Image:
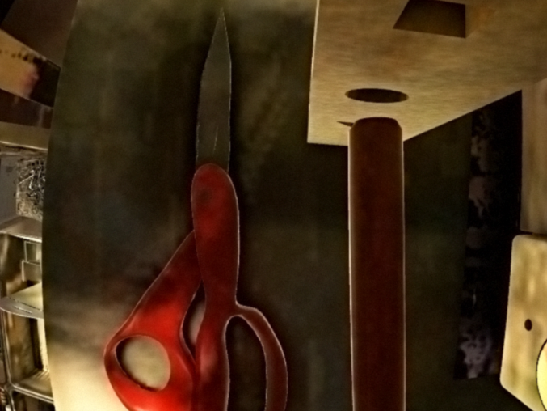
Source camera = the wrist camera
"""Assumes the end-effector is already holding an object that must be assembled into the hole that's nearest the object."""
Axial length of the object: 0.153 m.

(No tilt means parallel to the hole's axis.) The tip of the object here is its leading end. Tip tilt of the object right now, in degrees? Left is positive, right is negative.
+4°
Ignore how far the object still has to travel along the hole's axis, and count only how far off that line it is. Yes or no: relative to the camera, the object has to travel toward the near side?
No
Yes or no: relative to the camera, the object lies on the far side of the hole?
No
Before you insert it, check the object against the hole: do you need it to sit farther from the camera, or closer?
Farther
